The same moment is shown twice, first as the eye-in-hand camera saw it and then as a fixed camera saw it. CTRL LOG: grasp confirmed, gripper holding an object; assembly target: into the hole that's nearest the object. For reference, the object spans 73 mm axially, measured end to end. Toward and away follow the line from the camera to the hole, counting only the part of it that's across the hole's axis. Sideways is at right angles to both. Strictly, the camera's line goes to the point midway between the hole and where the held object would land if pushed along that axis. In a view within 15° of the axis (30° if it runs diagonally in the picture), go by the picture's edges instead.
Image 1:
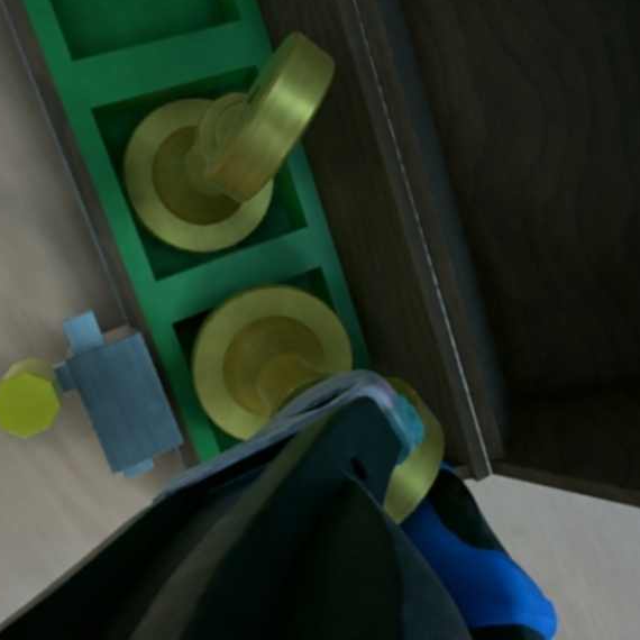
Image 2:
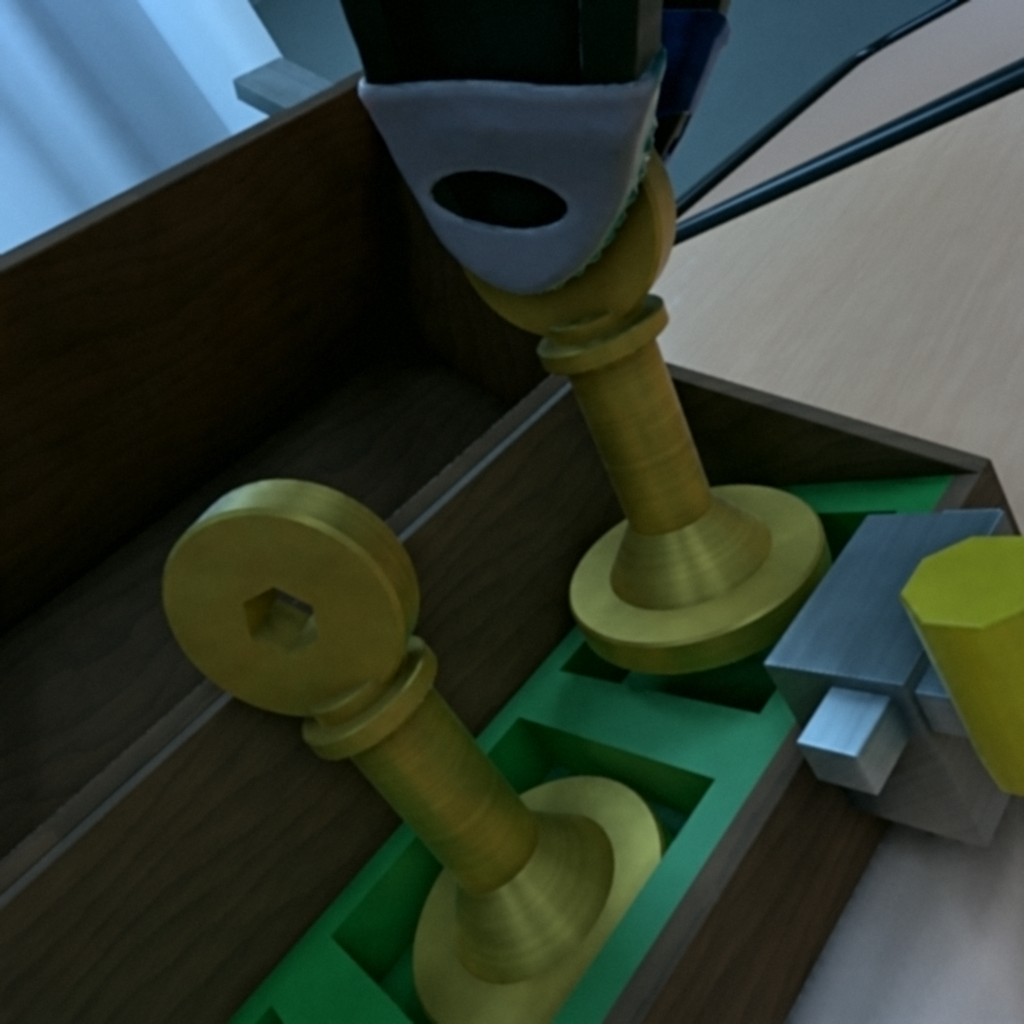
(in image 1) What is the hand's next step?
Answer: Swing the object's back end 8° toward the top of the picture and 4° further from the camera, pivoting on its leading end. Move the object 1 mm toward the bottom of the picture and 4 mm further from the camera. Then slide it straight in.
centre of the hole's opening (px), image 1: (275, 369)
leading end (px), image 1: (270, 361)
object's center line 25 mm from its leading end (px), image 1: (294, 391)
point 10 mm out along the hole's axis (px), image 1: (288, 375)
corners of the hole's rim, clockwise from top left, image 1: (170, 323), (321, 264), (368, 410), (228, 476)
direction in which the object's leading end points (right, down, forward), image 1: [-0.18, -0.17, 0.97]
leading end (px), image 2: (699, 586)
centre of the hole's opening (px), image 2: (718, 595)
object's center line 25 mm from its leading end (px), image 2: (648, 452)
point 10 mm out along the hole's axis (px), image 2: (690, 548)
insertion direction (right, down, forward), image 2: [0.53, 0.78, 0.33]
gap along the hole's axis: 6 mm
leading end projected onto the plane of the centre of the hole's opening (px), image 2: (715, 613)
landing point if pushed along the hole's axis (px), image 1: (263, 358)
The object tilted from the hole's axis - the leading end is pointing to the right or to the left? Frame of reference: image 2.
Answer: left
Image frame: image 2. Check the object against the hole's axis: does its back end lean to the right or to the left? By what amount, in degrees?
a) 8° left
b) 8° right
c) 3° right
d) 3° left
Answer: b
